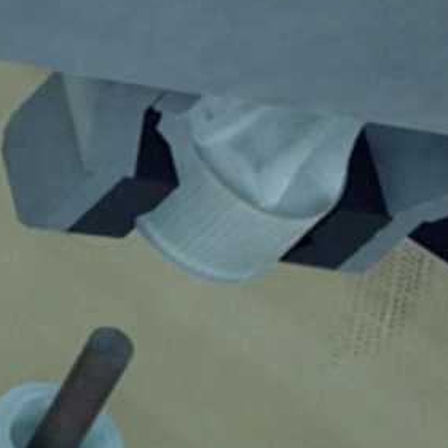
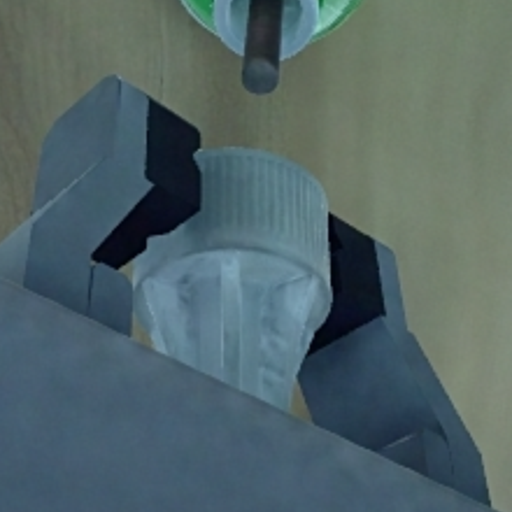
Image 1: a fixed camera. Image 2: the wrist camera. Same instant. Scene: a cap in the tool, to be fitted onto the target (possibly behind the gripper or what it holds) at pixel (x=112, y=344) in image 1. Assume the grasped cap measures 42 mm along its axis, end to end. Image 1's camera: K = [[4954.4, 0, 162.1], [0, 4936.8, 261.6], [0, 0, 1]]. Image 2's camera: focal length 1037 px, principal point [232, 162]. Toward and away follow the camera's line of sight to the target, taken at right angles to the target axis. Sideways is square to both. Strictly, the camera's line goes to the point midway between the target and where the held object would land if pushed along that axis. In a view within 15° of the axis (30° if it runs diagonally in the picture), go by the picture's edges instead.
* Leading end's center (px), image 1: [195, 195]
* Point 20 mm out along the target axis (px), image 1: [160, 261]
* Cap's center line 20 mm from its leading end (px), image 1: [276, 120]
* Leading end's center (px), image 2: [230, 209]
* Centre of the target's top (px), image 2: [260, 79]
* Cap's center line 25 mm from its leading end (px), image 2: [232, 355]
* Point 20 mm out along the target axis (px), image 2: [254, 143]
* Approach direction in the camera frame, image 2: [0.07, -0.58, 0.81]
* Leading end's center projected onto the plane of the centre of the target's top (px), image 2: [245, 79]
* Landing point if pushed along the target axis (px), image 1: [103, 354]
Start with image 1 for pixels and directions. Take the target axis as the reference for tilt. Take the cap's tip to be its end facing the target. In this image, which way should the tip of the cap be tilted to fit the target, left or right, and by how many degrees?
Right, 13 degrees
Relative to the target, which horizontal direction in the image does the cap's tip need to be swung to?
Right
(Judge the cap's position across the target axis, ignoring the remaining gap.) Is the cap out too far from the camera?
No
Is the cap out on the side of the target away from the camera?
No
